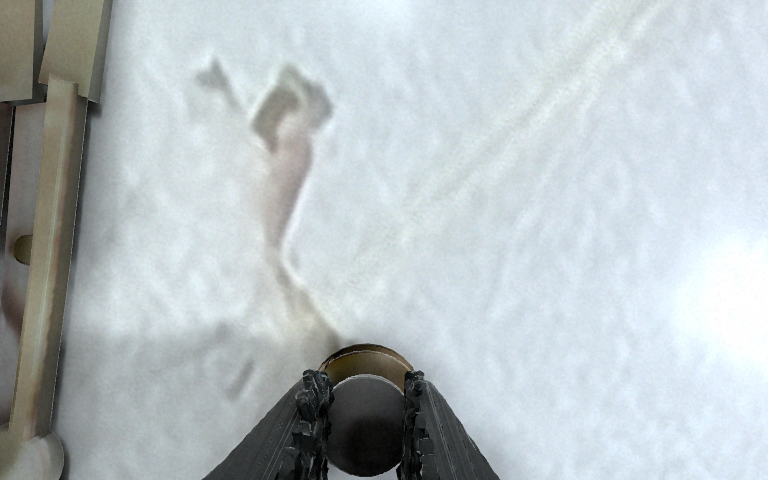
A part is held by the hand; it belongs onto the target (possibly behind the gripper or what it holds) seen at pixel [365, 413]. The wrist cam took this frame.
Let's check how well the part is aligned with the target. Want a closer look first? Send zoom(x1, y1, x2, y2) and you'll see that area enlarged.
zoom(250, 240, 490, 480)
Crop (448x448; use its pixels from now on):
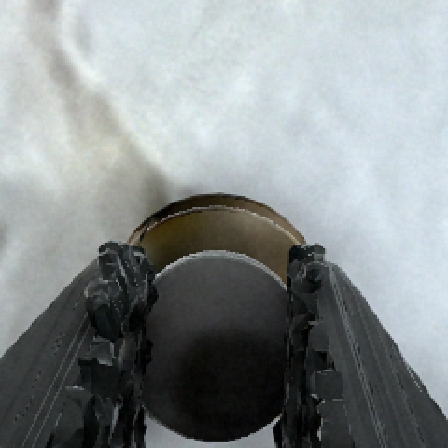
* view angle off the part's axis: 11 degrees
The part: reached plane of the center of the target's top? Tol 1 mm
no
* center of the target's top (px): [215, 323]
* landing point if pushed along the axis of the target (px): [217, 322]
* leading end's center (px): [216, 339]
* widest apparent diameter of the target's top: 233 px
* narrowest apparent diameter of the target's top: 229 px
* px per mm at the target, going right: 9.8
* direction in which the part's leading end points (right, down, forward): [-0.01, 0.12, 0.99]
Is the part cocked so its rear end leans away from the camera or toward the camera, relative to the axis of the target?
toward
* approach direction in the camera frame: [-0.02, 0.00, 1.00]
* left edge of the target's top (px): [98, 319]
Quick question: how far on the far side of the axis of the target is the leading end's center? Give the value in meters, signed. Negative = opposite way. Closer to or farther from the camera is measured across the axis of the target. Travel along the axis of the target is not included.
-0.0002
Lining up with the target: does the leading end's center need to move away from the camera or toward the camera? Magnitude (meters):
0.0002 m away
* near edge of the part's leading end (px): [220, 250]
